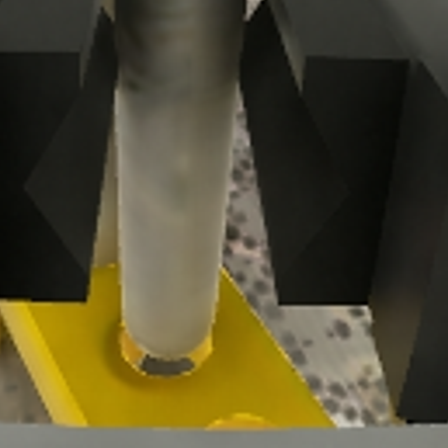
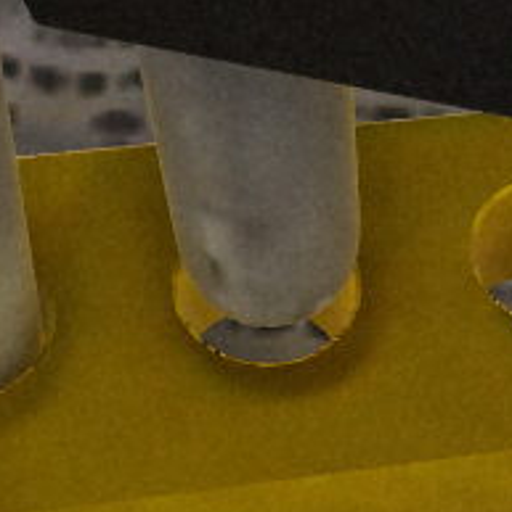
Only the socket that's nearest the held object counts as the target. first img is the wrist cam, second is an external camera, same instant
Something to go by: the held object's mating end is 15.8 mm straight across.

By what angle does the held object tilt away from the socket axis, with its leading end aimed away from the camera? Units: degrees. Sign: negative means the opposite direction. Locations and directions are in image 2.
-2

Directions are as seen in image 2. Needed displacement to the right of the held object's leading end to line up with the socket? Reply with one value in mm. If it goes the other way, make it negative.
-0.6

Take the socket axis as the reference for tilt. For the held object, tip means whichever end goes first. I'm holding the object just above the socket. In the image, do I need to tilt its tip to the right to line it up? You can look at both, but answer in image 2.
No

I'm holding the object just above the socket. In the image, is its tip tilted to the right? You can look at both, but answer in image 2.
Yes
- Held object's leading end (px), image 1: (167, 334)
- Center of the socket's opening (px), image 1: (165, 336)
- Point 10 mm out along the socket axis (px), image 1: (166, 304)
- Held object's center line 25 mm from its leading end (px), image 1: (171, 232)
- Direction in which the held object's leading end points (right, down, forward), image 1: [-0.02, 0.78, 0.62]
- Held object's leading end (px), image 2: (274, 273)
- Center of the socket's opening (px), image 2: (267, 283)
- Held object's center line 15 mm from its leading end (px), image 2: (261, 173)
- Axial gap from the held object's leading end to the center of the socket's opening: 1.4 mm
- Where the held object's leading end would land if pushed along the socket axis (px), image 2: (273, 282)
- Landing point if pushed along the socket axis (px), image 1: (167, 339)

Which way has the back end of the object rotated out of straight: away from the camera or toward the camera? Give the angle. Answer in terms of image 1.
Away from the camera, 6°

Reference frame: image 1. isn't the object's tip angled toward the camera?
yes
